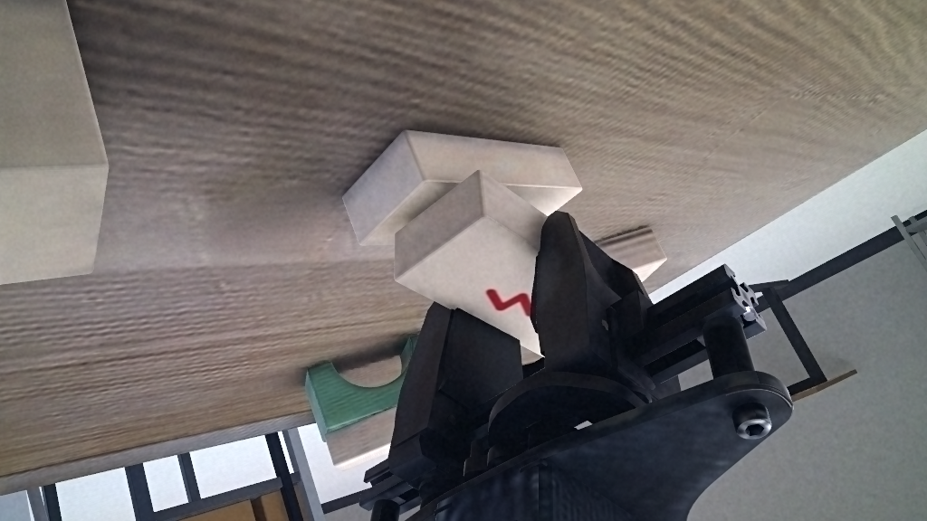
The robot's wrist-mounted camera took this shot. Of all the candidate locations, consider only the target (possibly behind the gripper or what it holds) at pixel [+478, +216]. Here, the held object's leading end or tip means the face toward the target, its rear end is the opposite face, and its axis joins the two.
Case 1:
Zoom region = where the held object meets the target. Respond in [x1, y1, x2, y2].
[300, 0, 740, 440]
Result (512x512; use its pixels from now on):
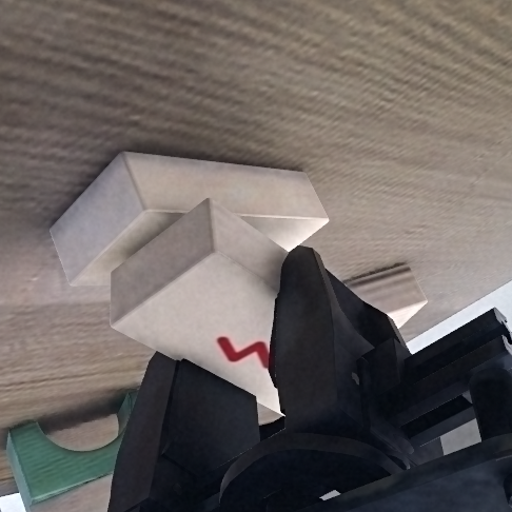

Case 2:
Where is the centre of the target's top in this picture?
(208, 252)

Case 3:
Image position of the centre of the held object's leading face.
(256, 297)

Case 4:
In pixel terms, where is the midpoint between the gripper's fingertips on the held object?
(264, 320)

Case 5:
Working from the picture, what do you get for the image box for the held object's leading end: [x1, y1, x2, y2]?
[108, 193, 389, 376]

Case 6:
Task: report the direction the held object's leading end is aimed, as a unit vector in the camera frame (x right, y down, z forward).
[-0.06, -0.77, 0.64]

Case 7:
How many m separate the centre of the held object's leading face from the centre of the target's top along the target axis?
0.0156 m

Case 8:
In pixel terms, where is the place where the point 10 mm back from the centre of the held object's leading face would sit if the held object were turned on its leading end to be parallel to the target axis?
(274, 337)

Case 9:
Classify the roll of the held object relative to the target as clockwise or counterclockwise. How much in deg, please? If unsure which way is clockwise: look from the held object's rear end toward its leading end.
Clockwise, 9°

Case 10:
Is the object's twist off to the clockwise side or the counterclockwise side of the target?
clockwise

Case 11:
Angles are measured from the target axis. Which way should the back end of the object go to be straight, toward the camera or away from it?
Away from the camera, by 23°.

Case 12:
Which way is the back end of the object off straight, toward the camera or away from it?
Toward the camera, by 23°.

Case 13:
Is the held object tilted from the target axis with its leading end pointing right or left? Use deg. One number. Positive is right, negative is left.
13

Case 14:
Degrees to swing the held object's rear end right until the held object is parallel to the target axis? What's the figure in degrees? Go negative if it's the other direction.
13

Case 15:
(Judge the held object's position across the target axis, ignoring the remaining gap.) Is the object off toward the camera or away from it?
toward

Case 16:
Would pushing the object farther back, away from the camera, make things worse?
No
